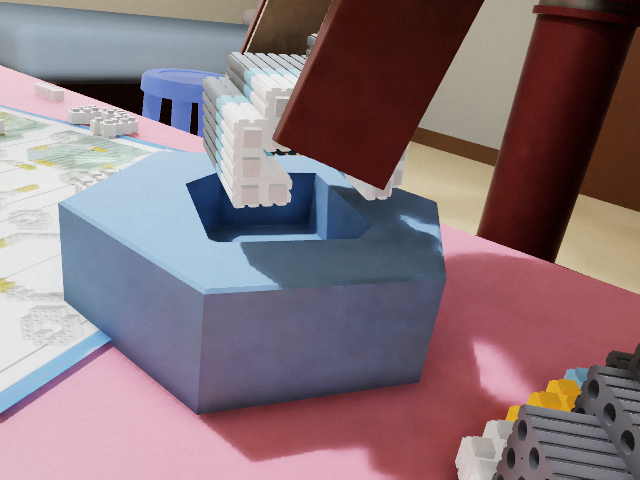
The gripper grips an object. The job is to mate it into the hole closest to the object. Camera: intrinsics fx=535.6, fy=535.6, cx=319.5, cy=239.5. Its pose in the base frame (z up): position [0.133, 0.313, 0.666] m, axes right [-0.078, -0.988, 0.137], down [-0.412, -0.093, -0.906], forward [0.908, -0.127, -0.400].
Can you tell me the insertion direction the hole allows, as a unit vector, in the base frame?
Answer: [0.00, 0.00, -1.00]

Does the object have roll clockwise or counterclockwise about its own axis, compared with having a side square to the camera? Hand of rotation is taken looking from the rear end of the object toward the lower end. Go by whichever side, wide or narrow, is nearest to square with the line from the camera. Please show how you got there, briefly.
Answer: Across its lower end, its midline runs from (211, 167) to (371, 162)
Square to the camera, that would run from (211, 157) to (378, 172)
So it's rolled about 20° counterclockwise
Final answer: counterclockwise

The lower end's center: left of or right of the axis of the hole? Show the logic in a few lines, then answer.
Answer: Lower end at (295, 164), hole at (273, 200)
Gap along the axis ≈ 12.1 mm
Pushed straight in, it lands at (290, 211)
Its miss has a component of 17.7 px right
Scale that way ≈ 3.96 px/mm
Offset = 17.7 / 3.96 = 4.5 mm
Final answer: right

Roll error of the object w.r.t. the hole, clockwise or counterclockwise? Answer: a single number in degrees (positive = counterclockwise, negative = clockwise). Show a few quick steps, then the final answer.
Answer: Across its lower end, its midline runs from (211, 167) to (371, 162)
Matched to the hole, that would run from (211, 167) to (371, 162)
So it's rolled about 0°
Final answer: 0

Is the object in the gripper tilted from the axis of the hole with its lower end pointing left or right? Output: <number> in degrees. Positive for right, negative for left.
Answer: 2

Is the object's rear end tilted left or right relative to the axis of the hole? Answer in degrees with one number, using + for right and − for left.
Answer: -2

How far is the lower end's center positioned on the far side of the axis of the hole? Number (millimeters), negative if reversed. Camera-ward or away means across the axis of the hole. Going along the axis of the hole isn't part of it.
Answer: -6.3

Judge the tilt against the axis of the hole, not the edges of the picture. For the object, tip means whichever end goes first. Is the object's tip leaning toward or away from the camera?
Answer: It's leaning away from the camera.

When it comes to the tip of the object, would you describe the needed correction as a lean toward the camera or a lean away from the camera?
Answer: Toward

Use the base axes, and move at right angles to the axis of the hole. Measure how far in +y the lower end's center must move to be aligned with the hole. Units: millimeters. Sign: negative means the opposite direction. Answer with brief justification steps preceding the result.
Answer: Move right ≈ -4.5 mm, along [-0.05, -1.00, 0.00]
Move away from the camera ≈ 6.3 mm, along [1.00, -0.05, 0.00]
y: -4.5 × -1.0 + 6.3 × -0.05 = 4.2 mm
Final answer: 4.2

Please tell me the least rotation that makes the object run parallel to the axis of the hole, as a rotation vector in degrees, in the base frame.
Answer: [2, 4, 0]
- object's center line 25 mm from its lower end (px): (304, 56)
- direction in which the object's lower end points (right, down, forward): [-0.10, 0.88, 0.47]
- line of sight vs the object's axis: 70°
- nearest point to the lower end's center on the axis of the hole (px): (278, 155)
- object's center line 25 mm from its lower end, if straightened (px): (309, 55)
